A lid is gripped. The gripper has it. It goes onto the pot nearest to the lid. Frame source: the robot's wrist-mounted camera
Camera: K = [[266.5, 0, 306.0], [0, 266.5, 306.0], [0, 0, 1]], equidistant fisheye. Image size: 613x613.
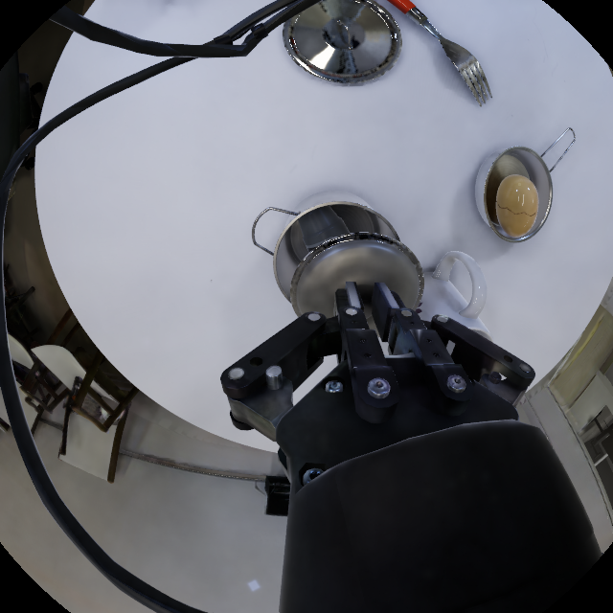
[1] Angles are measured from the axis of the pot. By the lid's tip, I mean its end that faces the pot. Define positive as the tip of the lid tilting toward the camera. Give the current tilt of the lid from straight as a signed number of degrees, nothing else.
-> 6
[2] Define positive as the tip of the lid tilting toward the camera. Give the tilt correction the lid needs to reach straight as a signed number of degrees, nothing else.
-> -6
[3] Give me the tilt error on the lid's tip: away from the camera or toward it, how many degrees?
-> Toward the camera, 6°
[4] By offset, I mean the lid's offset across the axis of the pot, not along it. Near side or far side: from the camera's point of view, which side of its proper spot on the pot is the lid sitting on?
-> Far side
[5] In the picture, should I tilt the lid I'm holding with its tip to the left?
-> Yes
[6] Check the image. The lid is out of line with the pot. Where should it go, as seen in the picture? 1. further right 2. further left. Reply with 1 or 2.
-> 2
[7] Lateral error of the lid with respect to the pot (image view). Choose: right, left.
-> Right
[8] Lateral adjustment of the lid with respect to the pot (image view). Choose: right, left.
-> Left
